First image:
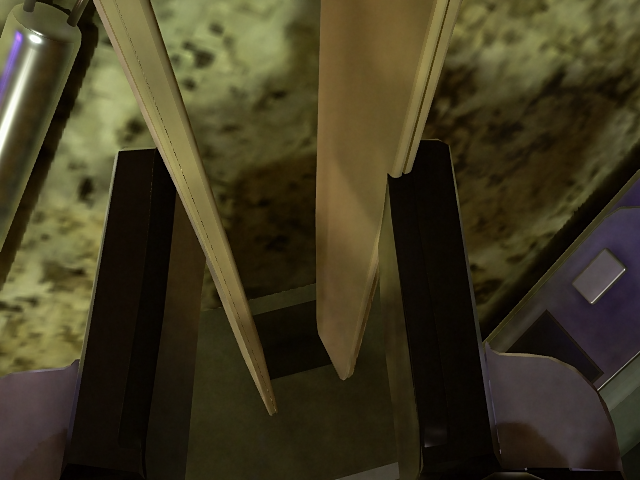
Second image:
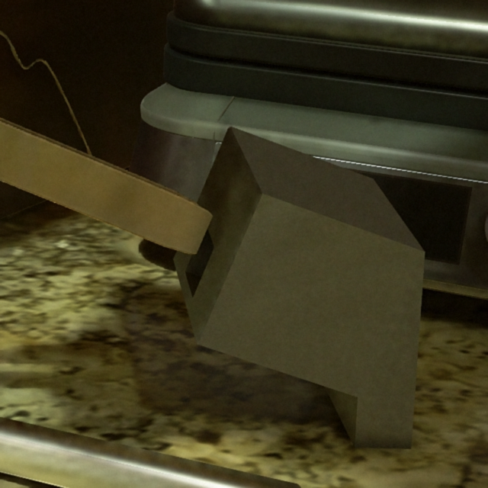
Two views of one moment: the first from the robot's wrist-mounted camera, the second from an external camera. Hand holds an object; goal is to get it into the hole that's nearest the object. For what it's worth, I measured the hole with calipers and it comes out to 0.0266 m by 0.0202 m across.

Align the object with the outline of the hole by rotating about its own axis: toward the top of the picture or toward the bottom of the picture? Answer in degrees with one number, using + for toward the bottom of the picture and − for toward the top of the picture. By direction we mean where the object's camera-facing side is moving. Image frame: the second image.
11
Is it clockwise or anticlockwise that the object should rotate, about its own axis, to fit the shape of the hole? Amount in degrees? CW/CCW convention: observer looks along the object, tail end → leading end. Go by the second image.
11° clockwise
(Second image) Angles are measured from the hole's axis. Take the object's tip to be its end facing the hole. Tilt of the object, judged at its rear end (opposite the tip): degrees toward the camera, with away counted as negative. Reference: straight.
2°
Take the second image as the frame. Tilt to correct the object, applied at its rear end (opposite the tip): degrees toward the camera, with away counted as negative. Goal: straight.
-2°
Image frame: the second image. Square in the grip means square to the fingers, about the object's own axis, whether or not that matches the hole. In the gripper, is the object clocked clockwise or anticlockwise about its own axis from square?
anticlockwise
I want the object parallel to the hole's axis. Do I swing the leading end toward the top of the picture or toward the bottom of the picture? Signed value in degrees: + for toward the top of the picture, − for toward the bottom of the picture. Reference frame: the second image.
3
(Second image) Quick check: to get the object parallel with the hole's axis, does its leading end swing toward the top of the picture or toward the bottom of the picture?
up
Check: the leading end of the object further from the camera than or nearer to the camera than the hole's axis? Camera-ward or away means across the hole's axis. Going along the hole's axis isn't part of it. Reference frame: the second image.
nearer
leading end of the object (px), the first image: (298, 371)
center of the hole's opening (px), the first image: (294, 338)
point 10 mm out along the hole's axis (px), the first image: (294, 328)
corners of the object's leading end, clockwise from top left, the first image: (246, 364), (324, 327), (349, 377), (270, 416)
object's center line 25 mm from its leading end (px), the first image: (296, 353)
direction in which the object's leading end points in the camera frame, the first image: [-0.01, 0.34, 0.94]
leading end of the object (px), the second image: (197, 229)
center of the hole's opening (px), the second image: (199, 259)
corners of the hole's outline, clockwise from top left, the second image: (205, 222), (214, 247), (192, 298), (184, 271)
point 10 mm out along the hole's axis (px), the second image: (173, 250)
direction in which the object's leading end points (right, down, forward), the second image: [0.89, 0.37, 0.28]
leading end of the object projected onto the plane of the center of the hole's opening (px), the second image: (211, 234)
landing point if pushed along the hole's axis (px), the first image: (298, 375)
